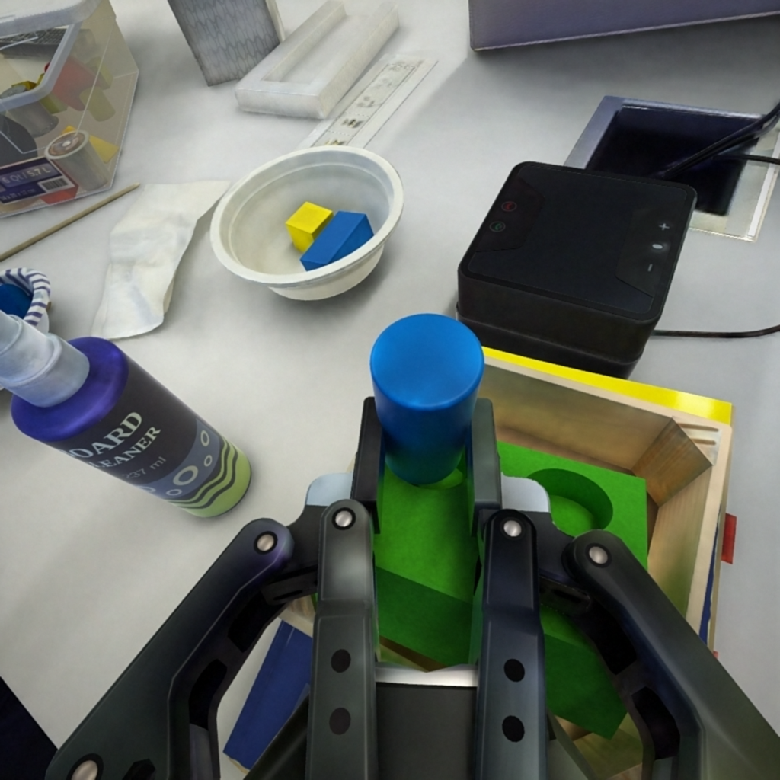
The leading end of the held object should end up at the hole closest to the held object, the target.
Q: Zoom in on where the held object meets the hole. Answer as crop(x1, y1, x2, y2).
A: crop(230, 190, 590, 550)
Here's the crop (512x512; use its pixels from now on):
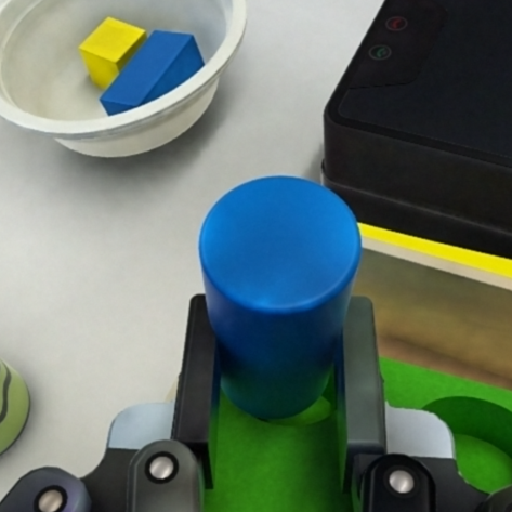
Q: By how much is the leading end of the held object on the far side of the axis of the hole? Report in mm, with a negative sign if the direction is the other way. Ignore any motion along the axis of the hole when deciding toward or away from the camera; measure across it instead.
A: -1
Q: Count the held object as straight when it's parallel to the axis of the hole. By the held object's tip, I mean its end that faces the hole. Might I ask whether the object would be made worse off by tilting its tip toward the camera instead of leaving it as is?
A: No
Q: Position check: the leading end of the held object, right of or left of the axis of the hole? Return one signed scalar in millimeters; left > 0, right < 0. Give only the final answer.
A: 4
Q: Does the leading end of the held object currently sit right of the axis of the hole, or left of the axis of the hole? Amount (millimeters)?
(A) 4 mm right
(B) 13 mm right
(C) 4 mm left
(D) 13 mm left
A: C
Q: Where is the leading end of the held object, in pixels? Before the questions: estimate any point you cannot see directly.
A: (273, 365)
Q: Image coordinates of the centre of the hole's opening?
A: (287, 384)
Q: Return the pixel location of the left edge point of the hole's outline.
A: (230, 381)
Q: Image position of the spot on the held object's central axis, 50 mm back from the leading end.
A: (277, 264)
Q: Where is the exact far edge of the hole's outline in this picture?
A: (288, 349)
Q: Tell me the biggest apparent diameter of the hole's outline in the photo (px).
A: 113 px
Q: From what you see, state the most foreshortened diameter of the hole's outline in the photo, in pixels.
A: 77 px
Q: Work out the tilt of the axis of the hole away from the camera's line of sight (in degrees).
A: 48°
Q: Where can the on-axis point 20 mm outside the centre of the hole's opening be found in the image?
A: (291, 323)
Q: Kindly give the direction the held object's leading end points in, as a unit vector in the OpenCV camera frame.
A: [0.05, 0.49, 0.87]
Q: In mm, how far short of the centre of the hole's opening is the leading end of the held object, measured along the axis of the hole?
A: 7 mm
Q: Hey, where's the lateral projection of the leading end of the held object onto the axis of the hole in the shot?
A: (288, 364)
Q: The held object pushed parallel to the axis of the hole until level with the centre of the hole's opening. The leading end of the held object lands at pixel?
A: (272, 385)
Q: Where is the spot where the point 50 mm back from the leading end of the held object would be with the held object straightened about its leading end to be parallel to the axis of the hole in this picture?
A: (279, 186)
